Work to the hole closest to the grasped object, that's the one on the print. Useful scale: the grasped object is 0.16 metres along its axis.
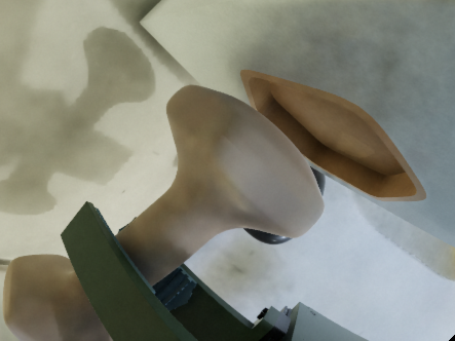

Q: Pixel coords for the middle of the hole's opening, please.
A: [325, 147]

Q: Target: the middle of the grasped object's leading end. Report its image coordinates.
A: [271, 134]

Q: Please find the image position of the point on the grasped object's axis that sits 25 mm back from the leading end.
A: [227, 179]

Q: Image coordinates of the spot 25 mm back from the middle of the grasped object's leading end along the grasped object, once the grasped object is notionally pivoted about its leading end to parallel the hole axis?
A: [231, 183]

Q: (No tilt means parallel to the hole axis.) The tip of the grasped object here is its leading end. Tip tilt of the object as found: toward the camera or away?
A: As found, the tip is tilted 3° away from the camera.

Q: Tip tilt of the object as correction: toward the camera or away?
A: As correction, the tip should be tilted 3° toward the camera.

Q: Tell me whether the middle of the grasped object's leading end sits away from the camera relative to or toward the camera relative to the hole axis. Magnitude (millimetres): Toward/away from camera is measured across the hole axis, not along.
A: 1.7 mm away

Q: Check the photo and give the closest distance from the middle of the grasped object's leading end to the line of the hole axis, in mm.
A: 21.0
